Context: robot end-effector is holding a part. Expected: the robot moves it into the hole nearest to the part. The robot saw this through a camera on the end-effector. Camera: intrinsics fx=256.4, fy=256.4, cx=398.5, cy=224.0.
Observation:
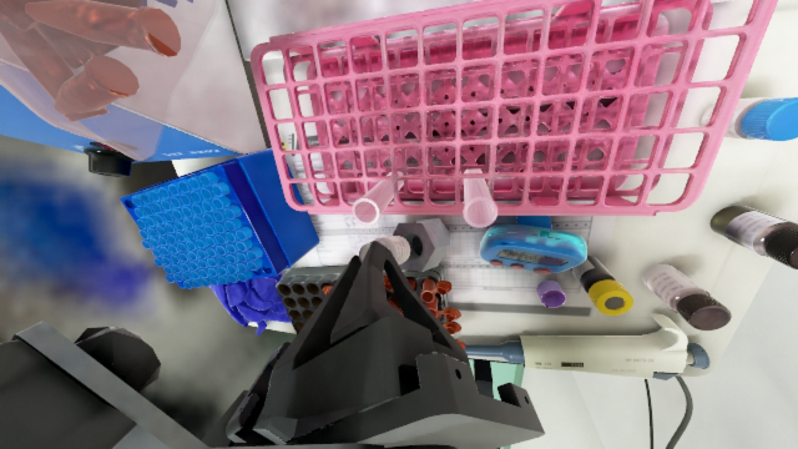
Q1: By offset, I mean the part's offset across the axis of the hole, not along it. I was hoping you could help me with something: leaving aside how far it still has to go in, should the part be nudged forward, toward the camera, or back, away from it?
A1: forward

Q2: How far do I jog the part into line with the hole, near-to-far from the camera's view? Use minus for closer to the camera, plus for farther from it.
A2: -4 mm

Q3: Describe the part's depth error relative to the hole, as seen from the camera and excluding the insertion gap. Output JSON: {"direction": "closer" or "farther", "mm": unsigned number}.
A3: {"direction": "farther", "mm": 4}
